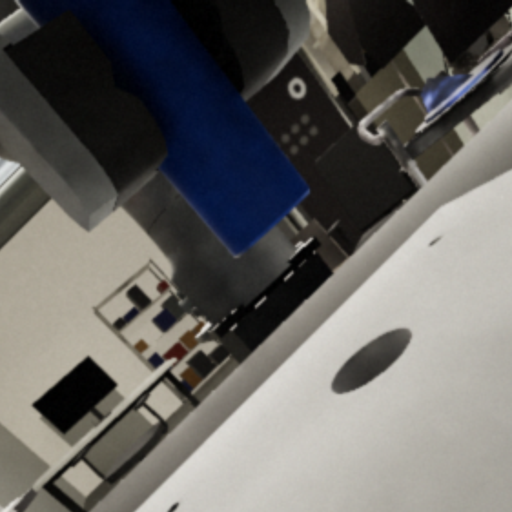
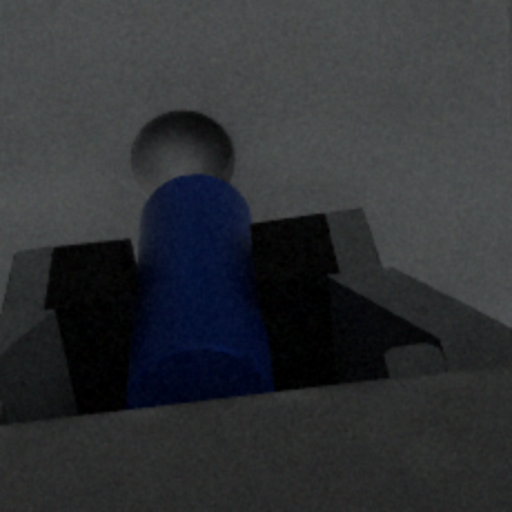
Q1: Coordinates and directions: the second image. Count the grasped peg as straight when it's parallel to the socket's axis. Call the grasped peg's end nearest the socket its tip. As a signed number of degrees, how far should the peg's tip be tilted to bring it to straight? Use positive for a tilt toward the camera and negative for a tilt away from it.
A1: -2°

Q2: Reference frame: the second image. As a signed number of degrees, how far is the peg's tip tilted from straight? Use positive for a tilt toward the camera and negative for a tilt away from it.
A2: +2°

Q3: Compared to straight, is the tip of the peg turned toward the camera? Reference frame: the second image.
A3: Yes

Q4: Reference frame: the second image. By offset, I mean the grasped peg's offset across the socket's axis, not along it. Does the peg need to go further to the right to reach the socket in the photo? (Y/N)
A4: N
